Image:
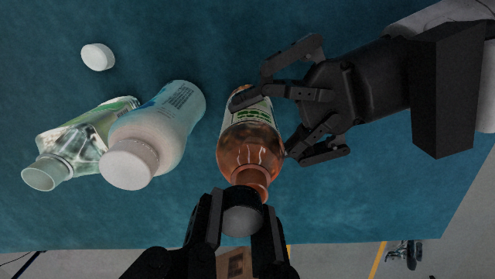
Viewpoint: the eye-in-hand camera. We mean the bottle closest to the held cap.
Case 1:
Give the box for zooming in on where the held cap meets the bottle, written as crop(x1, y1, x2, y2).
crop(190, 140, 300, 250)
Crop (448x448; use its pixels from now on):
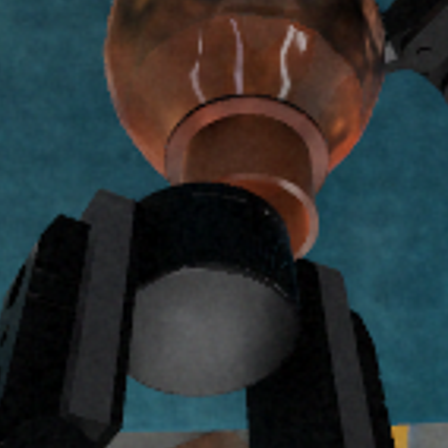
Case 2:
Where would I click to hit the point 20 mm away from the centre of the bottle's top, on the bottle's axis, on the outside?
(249, 321)
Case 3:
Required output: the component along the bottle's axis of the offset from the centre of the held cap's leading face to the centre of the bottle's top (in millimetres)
8.5
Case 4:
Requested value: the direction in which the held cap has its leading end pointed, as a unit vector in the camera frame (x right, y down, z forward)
[-0.06, -0.48, 0.87]
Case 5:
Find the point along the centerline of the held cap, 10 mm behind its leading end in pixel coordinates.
(202, 298)
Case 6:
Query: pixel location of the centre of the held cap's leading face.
(200, 249)
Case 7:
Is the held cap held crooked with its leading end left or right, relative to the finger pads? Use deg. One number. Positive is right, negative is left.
0.0
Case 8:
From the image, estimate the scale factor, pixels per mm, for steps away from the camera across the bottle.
4.1
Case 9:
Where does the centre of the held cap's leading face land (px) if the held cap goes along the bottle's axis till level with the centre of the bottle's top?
(202, 212)
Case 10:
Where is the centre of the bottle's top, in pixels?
(248, 226)
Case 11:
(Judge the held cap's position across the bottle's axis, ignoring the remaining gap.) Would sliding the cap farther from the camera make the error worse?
No
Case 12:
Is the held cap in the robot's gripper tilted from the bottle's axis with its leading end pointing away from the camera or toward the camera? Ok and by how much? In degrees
0.5° away
